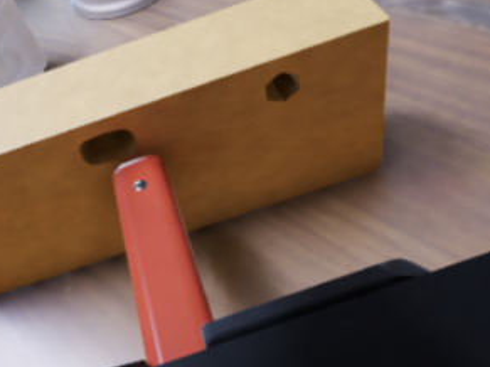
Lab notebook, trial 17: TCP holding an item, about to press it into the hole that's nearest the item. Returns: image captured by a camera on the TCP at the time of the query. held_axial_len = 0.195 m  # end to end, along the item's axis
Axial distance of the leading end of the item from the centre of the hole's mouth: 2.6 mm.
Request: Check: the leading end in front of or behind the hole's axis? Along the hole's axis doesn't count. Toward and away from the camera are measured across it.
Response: Behind

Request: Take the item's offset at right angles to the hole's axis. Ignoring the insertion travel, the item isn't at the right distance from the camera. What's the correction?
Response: Bring it closer to the camera.

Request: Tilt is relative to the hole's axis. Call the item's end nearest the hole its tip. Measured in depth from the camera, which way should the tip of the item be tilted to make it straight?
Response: Toward the camera

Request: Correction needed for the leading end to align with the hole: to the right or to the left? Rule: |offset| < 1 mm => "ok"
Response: Left

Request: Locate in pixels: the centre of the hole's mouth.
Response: (108, 147)

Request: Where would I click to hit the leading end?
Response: (138, 166)

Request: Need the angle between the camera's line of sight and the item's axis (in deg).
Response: 43 degrees

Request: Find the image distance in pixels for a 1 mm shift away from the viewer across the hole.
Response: 2.3

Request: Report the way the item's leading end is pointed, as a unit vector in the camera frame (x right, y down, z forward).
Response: [-0.19, -0.61, 0.77]

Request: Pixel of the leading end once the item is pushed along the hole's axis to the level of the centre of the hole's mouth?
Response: (136, 160)
